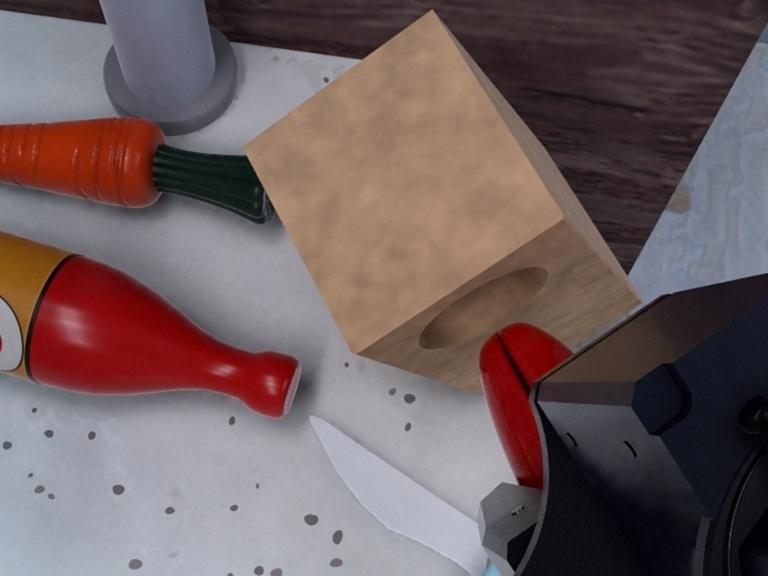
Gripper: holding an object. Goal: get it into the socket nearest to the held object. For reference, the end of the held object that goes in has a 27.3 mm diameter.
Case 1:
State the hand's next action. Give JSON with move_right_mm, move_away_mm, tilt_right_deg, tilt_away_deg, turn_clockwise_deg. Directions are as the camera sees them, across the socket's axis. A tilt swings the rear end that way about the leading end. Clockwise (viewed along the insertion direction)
{"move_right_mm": -0.4, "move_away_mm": 0.1, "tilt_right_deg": -3, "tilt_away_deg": -11, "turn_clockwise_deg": 0}
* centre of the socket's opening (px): (483, 309)
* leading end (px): (498, 330)
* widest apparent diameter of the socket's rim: 147 px
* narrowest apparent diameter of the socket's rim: 42 px
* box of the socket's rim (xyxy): [419, 266, 548, 349]
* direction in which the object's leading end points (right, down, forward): [-0.53, -0.83, 0.16]
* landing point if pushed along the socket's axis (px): (485, 308)
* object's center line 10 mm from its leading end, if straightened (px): (522, 371)
